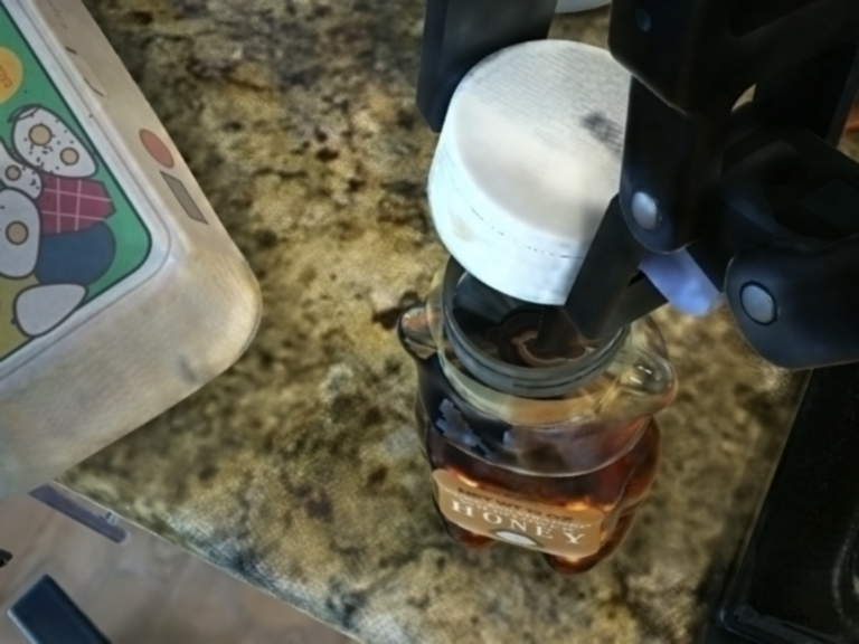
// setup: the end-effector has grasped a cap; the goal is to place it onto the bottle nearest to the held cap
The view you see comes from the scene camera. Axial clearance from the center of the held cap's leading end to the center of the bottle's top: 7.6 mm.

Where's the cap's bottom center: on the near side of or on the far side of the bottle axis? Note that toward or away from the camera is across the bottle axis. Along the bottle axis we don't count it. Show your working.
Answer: Bottom at (544,201), bottle at (537,284)
Gap along the axis ≈ 7.6 mm
Pushed straight on, it lands at (543,222)
Its miss has a component of 62.4 px to the far side
Scale that way ≈ 4.99 px/mm
Offset = 62.4 / 4.99 = 12.5 mm
So: far side

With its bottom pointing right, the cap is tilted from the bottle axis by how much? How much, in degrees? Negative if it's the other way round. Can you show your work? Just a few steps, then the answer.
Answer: Bottom at (544,201)
10 mm back along its center line: (558,167)
If it were straight, that would be at (544,169)
The difference has a component of 13.4 px right
At about 6.12 px/mm, that's 13.4 / 6.12 = 2.2 mm
Its tail end leans asin(2.2 / 10) = 13° that way, so its bottom points left
So: -13

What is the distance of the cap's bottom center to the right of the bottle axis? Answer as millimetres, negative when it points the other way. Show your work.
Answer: Bottom at (544,201), bottle at (537,284)
Gap along the axis ≈ 7.6 mm
Pushed straight on, it lands at (543,222)
Its miss has a component of 5.3 px right
Scale that way ≈ 5.66 px/mm
Offset = 5.3 / 5.66 = 0.9 mm
So: 0.9

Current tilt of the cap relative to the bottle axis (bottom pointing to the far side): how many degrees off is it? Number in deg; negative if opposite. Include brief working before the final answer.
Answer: Bottom at (544,201)
10 mm back along its center line: (558,167)
If it were straight, that would be at (544,169)
The difference has a component of 3.2 px to the far side
At about 5.2 px/mm, that's 3.2 / 5.2 = 0.6 mm
Its tail end leans asin(0.6 / 10) = 3° that way, so its bottom points to the near side
So: -3
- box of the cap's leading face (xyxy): [427, 107, 658, 305]
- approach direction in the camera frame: [0.09, 0.40, 0.91]
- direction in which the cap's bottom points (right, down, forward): [-0.13, 0.44, 0.89]
